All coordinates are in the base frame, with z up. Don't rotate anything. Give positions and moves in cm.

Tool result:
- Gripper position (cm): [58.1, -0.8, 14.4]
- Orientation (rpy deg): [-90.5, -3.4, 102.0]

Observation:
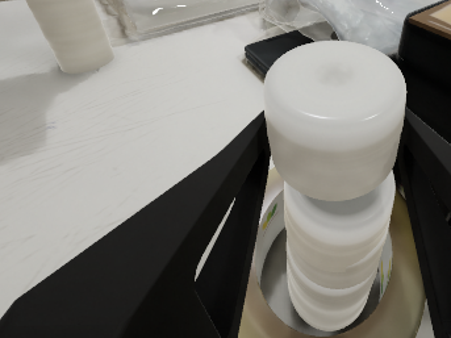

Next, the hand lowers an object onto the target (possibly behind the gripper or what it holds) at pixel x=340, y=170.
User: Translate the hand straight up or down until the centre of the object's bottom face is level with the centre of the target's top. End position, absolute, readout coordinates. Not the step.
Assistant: [58.1, -0.8, 12.2]
